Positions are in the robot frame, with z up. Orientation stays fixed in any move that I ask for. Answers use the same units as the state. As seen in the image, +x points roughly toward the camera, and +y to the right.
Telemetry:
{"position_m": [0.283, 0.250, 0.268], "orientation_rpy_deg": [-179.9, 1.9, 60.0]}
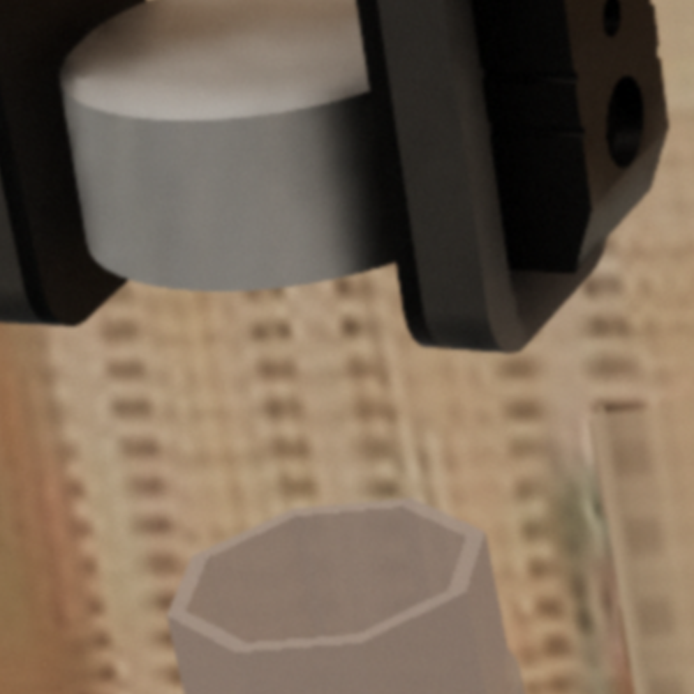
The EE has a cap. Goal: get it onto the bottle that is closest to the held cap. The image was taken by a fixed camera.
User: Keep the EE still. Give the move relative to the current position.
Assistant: [0.000, 0.000, 0.000]
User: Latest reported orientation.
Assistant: [-179.9, 1.9, 60.0]
